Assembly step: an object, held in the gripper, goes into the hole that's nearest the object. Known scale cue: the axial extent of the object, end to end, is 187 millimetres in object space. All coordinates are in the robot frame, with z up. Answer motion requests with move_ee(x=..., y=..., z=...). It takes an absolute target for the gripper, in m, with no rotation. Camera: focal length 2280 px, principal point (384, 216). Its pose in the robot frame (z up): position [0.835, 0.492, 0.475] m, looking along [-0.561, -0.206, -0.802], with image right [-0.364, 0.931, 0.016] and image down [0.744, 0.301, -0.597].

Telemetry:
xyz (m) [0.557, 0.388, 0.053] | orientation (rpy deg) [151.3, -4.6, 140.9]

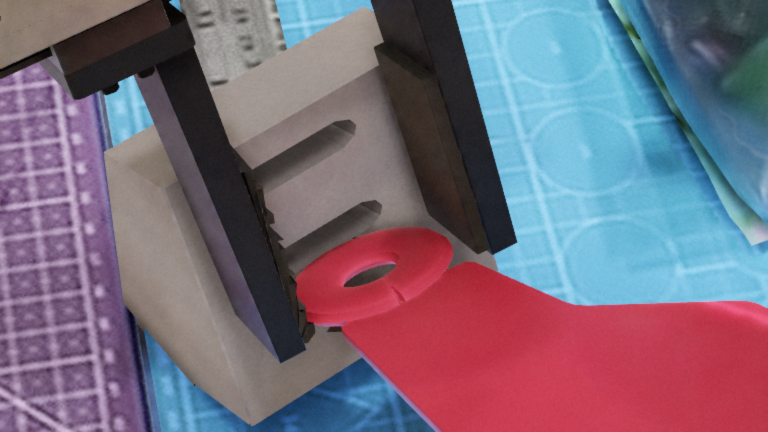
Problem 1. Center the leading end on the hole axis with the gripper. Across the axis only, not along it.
move_ee(x=0.557, y=0.388, z=0.053)
